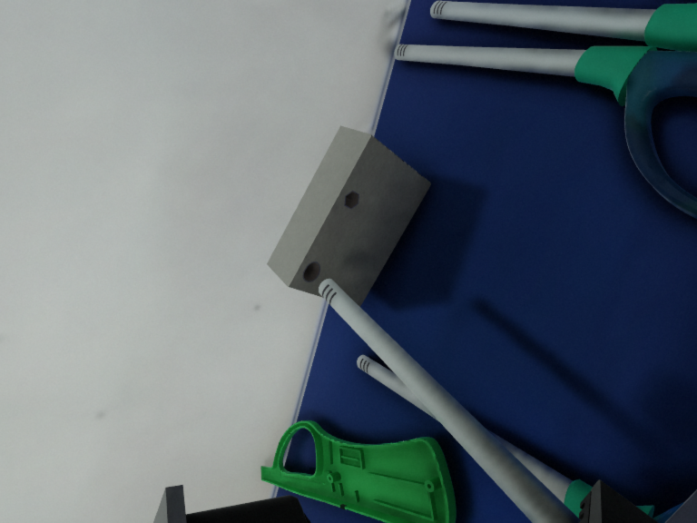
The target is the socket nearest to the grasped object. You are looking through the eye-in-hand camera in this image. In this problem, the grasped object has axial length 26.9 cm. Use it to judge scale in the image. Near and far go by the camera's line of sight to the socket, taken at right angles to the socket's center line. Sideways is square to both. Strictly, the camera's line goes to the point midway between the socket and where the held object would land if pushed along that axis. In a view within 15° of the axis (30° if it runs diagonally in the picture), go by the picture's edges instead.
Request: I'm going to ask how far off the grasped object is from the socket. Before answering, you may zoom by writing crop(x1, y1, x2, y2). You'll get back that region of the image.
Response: crop(270, 240, 370, 340)
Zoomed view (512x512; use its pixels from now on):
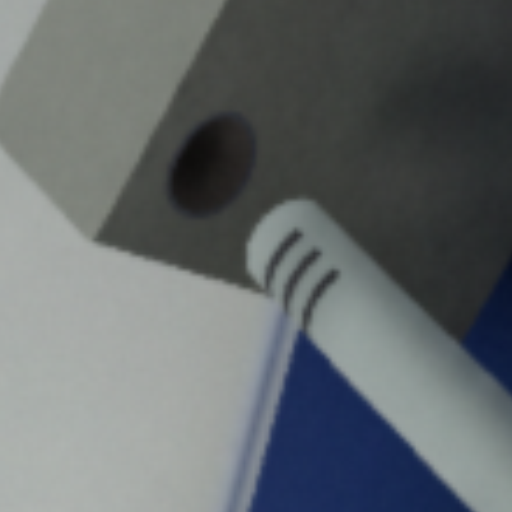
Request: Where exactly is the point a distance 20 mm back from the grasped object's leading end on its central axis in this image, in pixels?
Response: (430, 378)
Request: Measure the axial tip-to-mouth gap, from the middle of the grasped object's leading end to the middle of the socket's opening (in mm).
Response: 17.9 mm
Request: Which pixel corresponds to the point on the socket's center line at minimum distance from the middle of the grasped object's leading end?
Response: (318, 262)
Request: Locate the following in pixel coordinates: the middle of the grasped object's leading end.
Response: (277, 233)
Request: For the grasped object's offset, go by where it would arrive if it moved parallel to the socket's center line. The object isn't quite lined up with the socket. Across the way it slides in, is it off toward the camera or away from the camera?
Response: toward
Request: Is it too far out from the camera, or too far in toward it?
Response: Too far in toward the camera, 5.5 mm.
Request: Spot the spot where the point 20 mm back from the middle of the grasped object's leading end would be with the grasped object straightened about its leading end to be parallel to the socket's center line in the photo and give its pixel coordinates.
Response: (417, 361)
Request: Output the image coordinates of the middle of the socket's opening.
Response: (213, 165)
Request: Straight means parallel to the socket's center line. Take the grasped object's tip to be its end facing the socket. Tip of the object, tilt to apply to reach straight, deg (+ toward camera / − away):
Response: -7°
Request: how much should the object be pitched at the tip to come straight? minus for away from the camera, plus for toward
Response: -7°
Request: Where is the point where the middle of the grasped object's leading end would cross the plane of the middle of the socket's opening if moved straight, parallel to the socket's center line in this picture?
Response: (173, 137)
